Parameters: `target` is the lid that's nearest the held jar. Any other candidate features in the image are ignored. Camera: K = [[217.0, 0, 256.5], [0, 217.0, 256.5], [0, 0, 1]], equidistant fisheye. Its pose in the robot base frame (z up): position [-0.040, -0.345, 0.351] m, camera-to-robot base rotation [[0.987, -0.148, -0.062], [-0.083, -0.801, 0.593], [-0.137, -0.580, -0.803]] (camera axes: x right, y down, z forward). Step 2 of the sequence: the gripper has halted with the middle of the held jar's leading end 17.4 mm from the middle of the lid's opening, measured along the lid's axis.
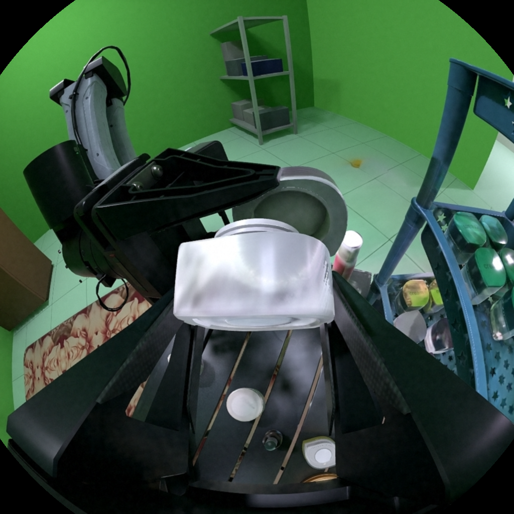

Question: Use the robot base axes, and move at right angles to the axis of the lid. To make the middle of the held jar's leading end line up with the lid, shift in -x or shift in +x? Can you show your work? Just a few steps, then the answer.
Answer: Move right ≈ 14.1 mm, along [0.98, -0.18, -0.11]
Move away from the camera ≈ 3.4 mm, along [-0.13, -0.13, -0.98]
x: 14.1 × 0.98 + 3.4 × -0.13 = 13.4 mm
So: +x

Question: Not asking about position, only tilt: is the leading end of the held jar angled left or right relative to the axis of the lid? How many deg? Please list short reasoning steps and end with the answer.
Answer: Leading end at x=257, y=243
30 mm back along its center line: x=258, y=317
If it were straight, that would be at x=248, y=307
The difference has a component of 8.1 px right
At about 2.95 px/mm, that's 8.1 / 2.95 = 2.7 mm
Its back end leans asin(2.7 / 30) = 5° that way, so its leading end points left
So: left, 5°

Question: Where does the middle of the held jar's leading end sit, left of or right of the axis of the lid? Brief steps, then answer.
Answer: Leading end at x=257, y=243, lid at x=290, y=225
Gap along the axis ≈ 17.4 mm
Pushed straight in, it lands at x=261, y=218
Its miss has a component of 29.8 px left
Scale that way ≈ 2.12 px/mm
Offset = 29.8 / 2.12 = 14.1 mm
So: left

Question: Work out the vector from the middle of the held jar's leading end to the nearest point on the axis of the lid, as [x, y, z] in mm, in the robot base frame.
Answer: [13.3, -2.9, -4.9]

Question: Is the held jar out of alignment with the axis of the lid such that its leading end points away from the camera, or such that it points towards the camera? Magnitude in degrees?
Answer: towards, 20°

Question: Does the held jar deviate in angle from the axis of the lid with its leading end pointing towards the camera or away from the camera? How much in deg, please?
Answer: towards, 20°

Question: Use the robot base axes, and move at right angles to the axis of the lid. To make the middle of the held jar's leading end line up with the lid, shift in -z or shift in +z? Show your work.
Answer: Move right ≈ 14.1 mm, along [0.98, -0.18, -0.11]
Move away from the camera ≈ 3.4 mm, along [-0.13, -0.13, -0.98]
z: 14.1 × -0.11 + 3.4 × -0.98 = -4.9 mm
So: -z

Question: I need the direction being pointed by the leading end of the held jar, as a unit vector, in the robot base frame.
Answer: [0.10, 0.98, 0.20]

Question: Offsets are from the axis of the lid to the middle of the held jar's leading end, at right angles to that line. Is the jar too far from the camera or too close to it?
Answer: Too close to the camera, by 3.4 mm.

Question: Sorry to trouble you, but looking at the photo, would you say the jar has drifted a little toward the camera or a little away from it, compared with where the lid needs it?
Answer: toward

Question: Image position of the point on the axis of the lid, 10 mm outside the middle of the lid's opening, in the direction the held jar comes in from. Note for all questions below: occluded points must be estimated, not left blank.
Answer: x=291, y=239

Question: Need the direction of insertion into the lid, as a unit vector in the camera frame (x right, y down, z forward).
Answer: [0.10, -0.72, 0.69]

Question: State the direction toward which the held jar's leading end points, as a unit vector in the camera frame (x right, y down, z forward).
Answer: [0.00, -0.91, 0.41]

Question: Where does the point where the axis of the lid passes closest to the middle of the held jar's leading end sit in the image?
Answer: x=291, y=251
